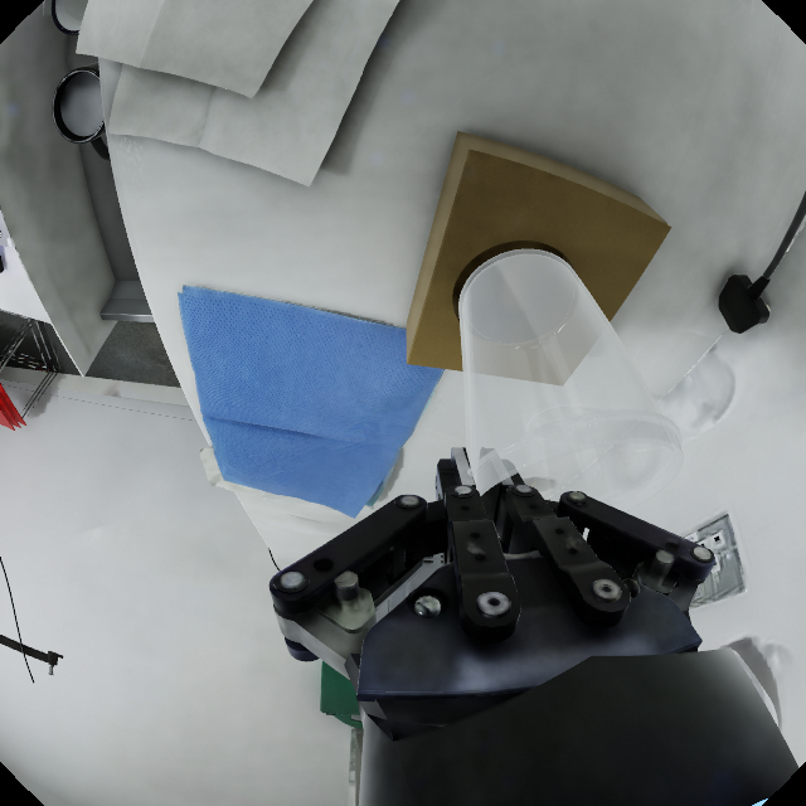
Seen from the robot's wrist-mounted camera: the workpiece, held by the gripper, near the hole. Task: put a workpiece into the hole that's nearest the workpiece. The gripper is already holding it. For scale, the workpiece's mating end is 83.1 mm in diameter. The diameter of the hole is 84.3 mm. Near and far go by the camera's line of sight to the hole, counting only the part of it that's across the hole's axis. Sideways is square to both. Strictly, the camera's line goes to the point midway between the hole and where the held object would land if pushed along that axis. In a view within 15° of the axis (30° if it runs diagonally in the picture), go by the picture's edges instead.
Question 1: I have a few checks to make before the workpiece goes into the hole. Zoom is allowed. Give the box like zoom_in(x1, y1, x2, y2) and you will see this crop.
zoom_in(270, 90, 720, 540)
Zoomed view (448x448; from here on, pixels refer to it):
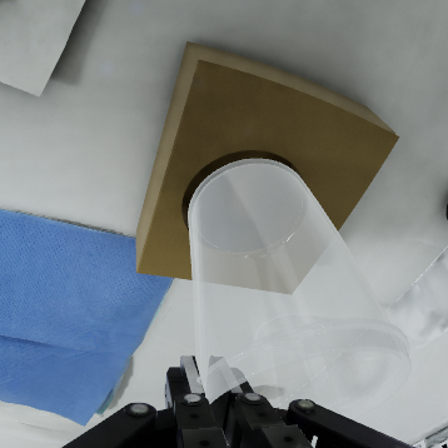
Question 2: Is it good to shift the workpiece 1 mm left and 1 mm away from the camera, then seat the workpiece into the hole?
Yes. It's already straight, so go ahead.
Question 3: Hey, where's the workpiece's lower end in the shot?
(249, 211)
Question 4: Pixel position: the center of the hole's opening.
(246, 206)
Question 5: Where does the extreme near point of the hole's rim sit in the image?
(226, 154)
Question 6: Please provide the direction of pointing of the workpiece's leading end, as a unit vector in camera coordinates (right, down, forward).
[0.00, -0.80, 0.60]
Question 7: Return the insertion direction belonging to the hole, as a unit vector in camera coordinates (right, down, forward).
[0.00, -0.81, 0.59]
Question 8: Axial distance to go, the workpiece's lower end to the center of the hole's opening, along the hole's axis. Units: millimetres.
7 mm
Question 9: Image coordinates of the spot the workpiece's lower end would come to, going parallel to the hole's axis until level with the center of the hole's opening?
(247, 205)
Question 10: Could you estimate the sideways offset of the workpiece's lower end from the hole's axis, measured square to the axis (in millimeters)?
1
